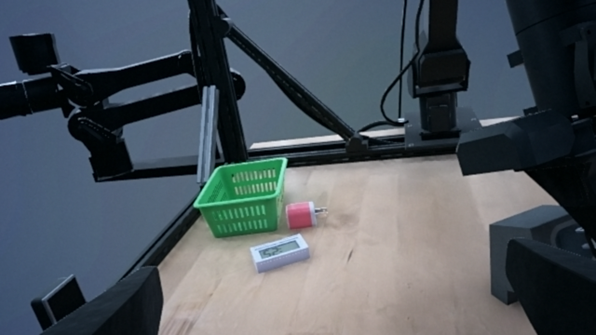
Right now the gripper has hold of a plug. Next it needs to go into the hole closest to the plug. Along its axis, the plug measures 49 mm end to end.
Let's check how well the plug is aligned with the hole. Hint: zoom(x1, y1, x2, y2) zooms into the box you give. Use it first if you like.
zoom(456, 170, 596, 310)
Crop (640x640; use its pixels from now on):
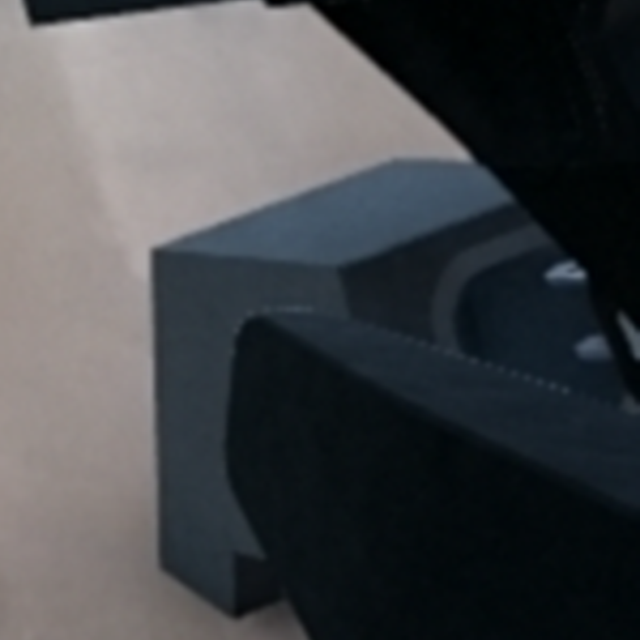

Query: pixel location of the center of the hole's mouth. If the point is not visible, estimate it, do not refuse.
(541, 350)

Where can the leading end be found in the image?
(568, 310)

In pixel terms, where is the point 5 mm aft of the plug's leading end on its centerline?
(596, 310)

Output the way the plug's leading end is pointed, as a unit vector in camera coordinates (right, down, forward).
[-0.31, 0.14, 0.94]

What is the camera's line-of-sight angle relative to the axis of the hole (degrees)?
46

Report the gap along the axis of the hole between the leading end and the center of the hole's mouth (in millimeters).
7.1

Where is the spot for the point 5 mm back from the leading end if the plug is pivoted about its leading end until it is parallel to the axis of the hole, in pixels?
(595, 313)

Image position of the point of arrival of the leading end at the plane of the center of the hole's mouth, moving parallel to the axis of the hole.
(532, 306)

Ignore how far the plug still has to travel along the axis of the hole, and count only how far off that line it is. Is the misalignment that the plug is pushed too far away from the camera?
No

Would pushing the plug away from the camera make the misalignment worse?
No

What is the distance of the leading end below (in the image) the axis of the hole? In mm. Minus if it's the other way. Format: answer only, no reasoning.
-7.0

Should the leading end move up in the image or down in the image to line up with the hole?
Down

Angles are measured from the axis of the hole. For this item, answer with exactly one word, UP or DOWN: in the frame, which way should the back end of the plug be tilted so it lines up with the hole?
DOWN

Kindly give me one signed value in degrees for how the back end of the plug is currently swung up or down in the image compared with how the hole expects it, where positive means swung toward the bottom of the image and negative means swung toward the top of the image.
-5°

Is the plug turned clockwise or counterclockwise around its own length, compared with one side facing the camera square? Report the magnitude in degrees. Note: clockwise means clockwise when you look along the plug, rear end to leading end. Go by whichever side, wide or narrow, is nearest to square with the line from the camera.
23 deg counterclockwise
